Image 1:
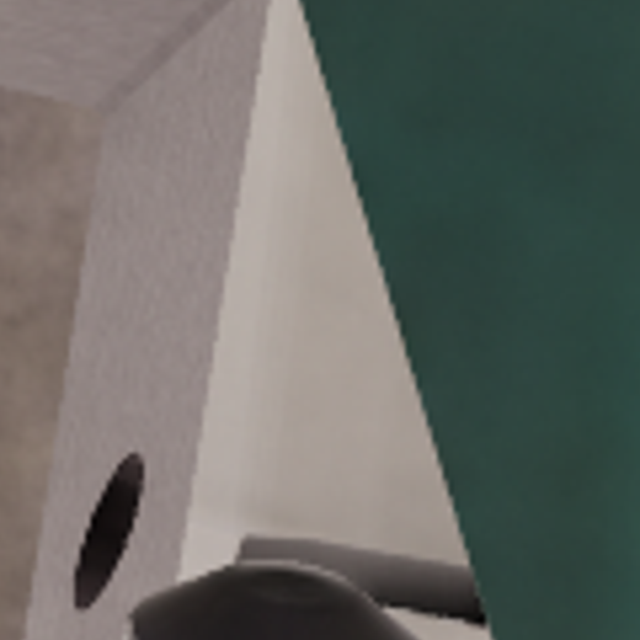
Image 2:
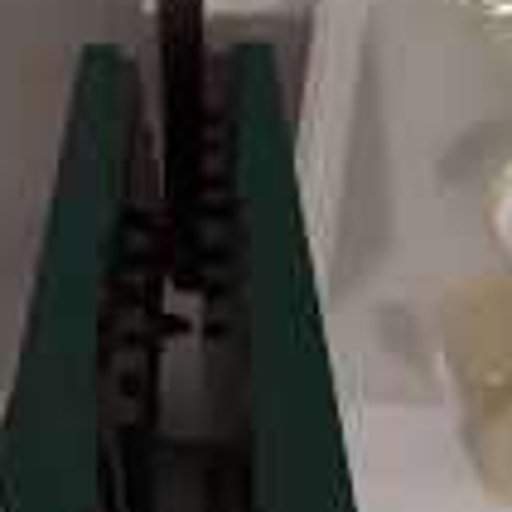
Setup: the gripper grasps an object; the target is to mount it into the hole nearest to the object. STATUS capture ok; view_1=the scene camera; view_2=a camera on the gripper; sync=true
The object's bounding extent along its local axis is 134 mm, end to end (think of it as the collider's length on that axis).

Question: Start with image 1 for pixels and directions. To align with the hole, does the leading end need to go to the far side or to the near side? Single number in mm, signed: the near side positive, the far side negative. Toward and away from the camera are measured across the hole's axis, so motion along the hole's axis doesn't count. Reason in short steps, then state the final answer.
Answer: Image 1: leading end at (239, 552), hole at (108, 531)
Image 2: leading end at (190, 291), hole at (154, 324)
Let g be the gap along the axis, d the offset away from image 1's camera, and s the offset downward in image 1
s ≈ -0.4 mm
In image 1 it looks 5.6 mm out along the axis: 0.98 g + 0.21 d = 5.6
In image 2 it looks 4.2 mm across the axis (right is positive): -0.93 d + 0.37 s = 4.2
Solving: g = 6.7 mm, d = -4.7 mm
Answer: -4.7
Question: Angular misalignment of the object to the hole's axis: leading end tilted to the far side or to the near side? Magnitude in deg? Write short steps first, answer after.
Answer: Leading end at (239, 552)
10 mm back along its center line: (468, 596)
If it were straight, that would be at (462, 605)
The difference has a component of 4.7 px to the far side
At about 4.31 px/mm, that's 4.7 / 4.31 = 1.1 mm
Its back end leans asin(1.1 / 10) = 6° that way, so its leading end points to the near side
Answer: Near side, 6°
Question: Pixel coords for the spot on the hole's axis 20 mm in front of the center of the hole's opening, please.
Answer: (552, 636)
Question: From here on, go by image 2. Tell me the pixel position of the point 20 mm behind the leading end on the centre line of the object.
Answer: (185, 145)
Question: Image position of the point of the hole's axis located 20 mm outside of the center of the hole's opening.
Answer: (166, 187)
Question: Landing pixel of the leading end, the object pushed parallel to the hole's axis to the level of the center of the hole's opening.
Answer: (186, 336)
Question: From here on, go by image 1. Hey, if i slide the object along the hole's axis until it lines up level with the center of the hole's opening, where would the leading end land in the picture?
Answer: (88, 516)
